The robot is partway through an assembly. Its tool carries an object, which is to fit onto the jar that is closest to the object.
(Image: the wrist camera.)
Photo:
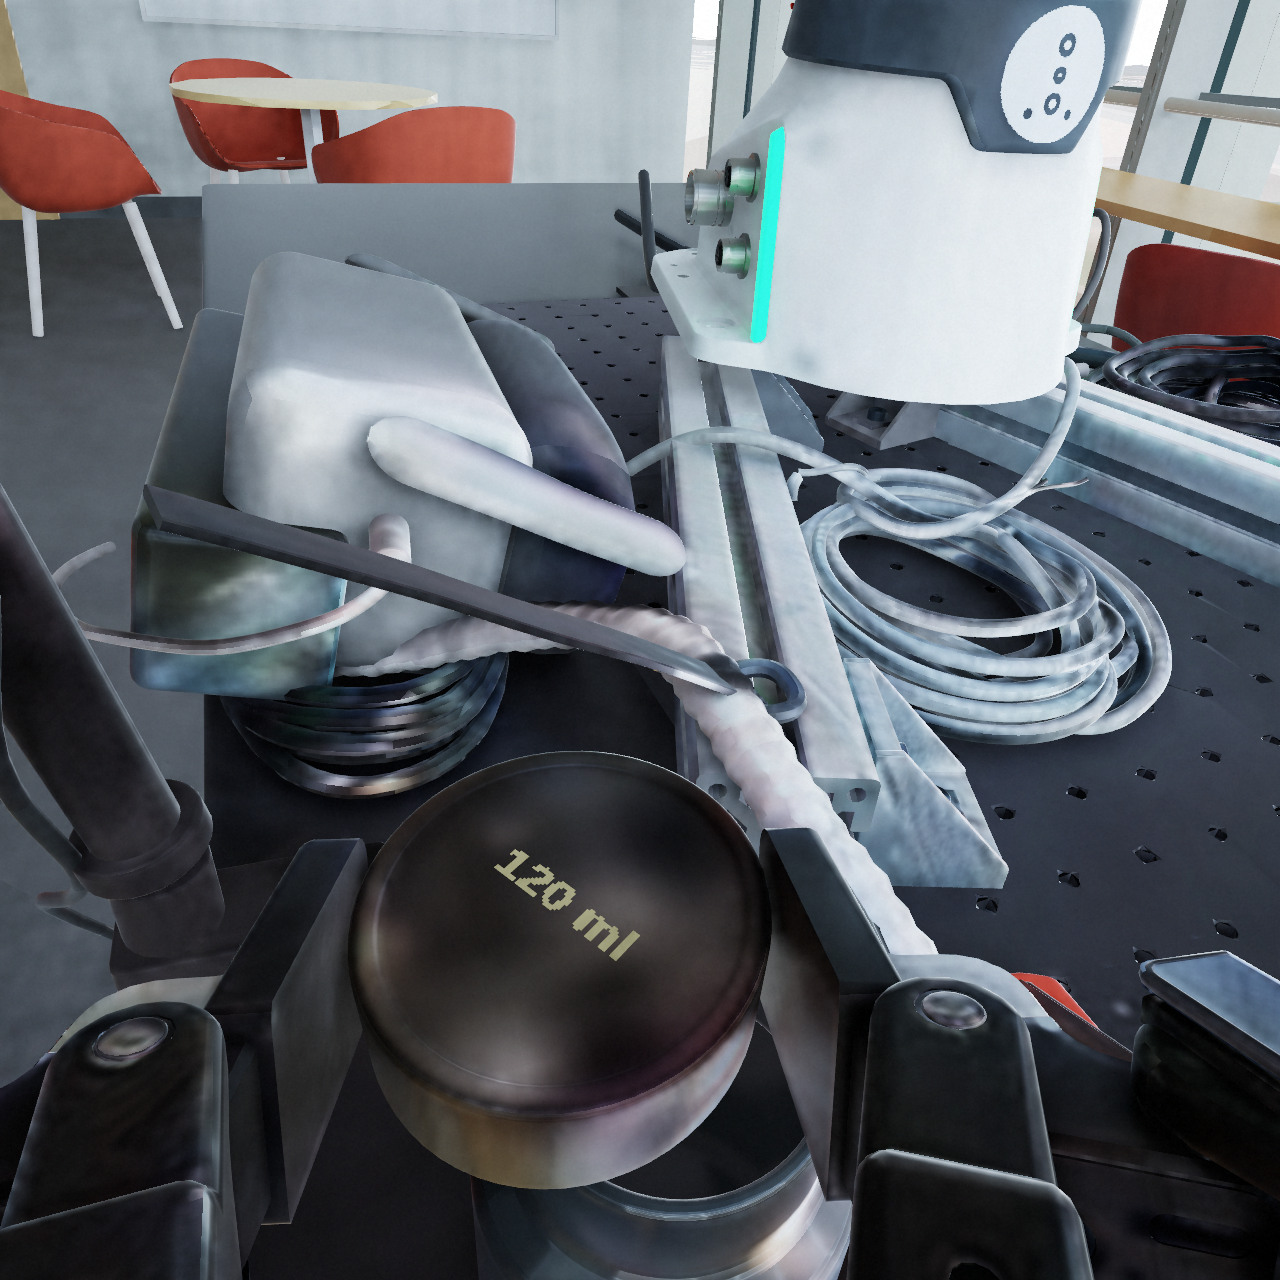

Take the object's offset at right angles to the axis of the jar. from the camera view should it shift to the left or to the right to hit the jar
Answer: to the right
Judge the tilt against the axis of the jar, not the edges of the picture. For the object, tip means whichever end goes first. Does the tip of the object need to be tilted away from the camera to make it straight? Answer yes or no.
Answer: no
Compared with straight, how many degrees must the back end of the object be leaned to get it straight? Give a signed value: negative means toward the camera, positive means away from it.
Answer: +6°
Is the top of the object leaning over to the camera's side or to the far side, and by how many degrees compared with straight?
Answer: To the camera's side, 6 degrees.
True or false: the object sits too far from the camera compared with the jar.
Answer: False
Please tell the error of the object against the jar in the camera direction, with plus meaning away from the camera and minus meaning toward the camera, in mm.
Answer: -5 mm
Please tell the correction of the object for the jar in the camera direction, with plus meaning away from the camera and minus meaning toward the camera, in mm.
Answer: +5 mm
